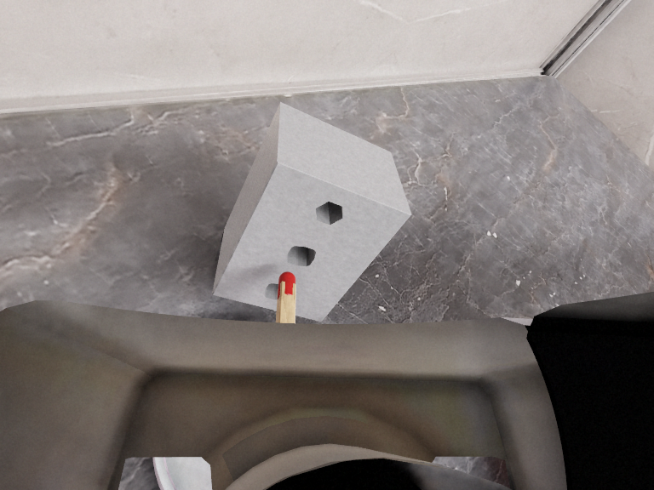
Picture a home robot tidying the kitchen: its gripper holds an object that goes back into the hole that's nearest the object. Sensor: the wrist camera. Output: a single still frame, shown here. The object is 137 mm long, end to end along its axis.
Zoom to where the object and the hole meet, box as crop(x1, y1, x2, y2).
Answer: crop(230, 230, 350, 350)
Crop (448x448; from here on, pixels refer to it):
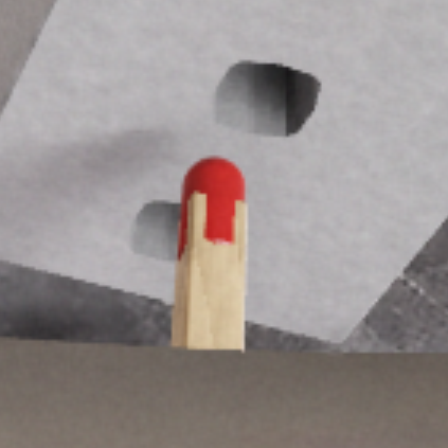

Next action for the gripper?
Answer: Move the object 5.9 mm to the right. Then push it straight in.
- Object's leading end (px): (215, 164)
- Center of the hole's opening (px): (265, 100)
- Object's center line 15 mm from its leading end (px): (210, 269)
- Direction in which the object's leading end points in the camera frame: [-0.04, -0.71, 0.71]
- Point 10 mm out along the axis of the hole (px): (266, 162)
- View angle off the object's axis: 49 degrees

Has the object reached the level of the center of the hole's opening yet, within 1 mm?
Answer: No
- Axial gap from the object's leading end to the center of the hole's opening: 10.6 mm
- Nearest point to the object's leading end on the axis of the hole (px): (266, 166)
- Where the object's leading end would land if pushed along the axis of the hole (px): (216, 97)
